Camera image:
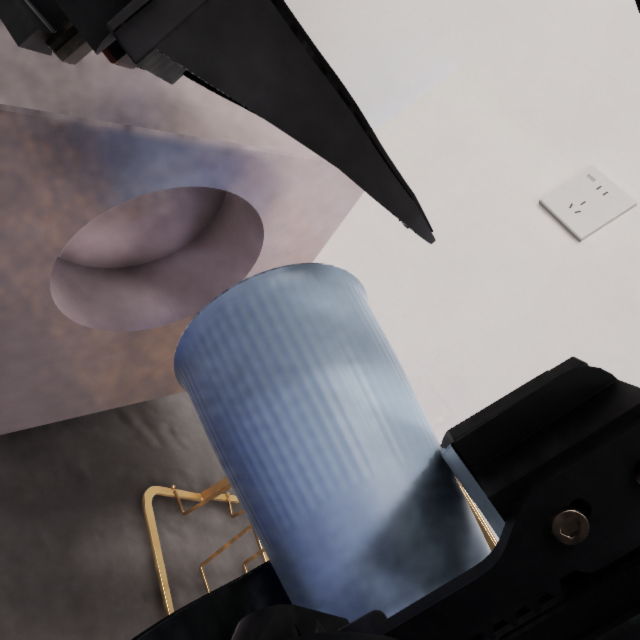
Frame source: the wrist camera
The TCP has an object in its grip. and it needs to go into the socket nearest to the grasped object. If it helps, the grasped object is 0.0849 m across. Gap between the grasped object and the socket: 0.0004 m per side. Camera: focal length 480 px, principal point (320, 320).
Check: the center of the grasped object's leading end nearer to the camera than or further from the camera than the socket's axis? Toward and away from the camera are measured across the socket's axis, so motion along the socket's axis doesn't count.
further
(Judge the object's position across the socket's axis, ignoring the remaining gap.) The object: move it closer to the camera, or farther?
Closer
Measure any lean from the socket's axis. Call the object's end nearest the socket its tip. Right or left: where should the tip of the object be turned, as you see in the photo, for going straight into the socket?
left
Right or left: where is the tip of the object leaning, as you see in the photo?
right
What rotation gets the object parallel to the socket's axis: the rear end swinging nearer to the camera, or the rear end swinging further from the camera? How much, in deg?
further, 12 degrees
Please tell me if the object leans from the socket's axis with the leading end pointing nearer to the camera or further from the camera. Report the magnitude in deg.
further, 12 degrees
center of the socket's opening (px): (168, 268)
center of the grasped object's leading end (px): (276, 340)
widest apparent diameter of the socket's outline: 223 px
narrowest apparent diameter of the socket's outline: 130 px
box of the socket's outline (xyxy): [50, 187, 263, 331]
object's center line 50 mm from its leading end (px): (327, 442)
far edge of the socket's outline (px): (196, 312)
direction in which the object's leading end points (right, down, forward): [-0.42, -0.71, 0.56]
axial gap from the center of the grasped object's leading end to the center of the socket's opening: 41.7 mm
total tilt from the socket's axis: 12 degrees
